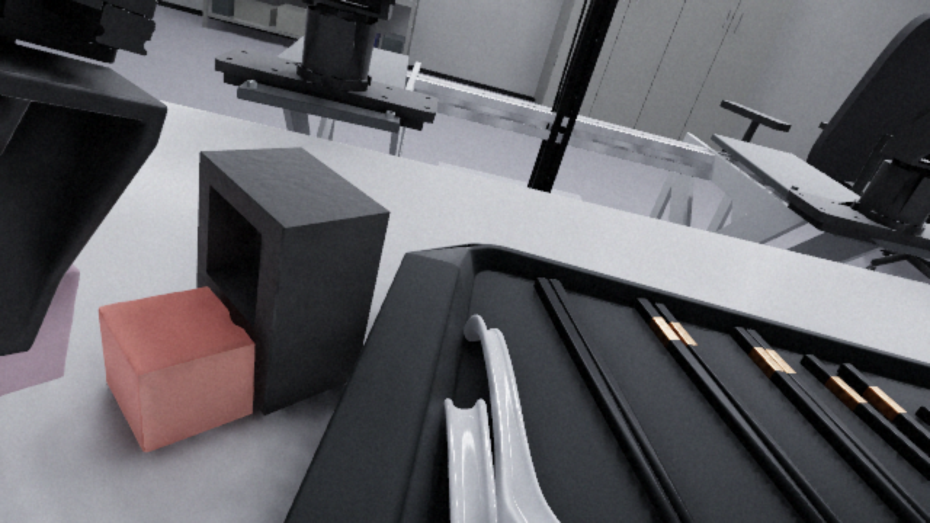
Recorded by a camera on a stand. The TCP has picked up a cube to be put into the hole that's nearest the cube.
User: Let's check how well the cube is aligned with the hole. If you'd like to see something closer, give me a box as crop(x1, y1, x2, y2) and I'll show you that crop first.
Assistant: crop(10, 30, 380, 400)
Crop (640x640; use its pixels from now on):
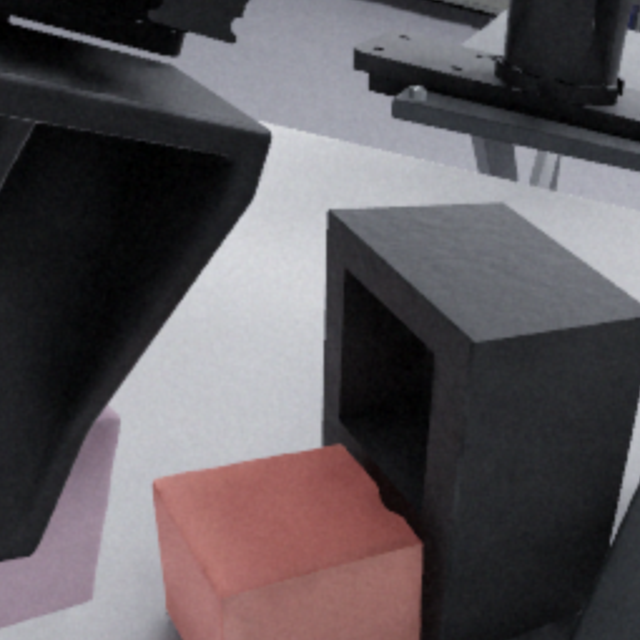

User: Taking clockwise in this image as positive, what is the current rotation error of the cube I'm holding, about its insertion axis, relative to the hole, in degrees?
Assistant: +2°

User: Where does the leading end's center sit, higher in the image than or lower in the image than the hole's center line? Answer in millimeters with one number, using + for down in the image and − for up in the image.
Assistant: 0

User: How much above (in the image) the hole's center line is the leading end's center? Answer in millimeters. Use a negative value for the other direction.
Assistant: 0

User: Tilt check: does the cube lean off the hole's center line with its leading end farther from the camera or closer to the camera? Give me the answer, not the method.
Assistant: farther

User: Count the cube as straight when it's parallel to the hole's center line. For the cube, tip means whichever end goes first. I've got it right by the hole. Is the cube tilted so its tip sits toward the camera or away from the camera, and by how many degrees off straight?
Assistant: Tip away from the camera, 16°

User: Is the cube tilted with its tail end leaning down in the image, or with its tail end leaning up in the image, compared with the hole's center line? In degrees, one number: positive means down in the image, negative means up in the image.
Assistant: -1

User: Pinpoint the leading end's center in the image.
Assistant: [48, 452]

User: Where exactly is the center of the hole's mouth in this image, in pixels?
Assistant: [382, 390]

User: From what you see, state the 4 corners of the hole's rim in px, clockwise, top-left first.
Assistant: [344, 265], [435, 353], [421, 517], [338, 420]

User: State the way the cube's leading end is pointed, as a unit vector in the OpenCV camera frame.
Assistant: [0.47, -0.15, 0.87]

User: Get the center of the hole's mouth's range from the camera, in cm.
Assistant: 19.9 cm

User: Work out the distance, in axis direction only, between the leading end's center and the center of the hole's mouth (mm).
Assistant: 53 mm

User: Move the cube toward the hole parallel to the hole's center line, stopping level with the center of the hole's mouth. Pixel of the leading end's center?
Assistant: [383, 391]
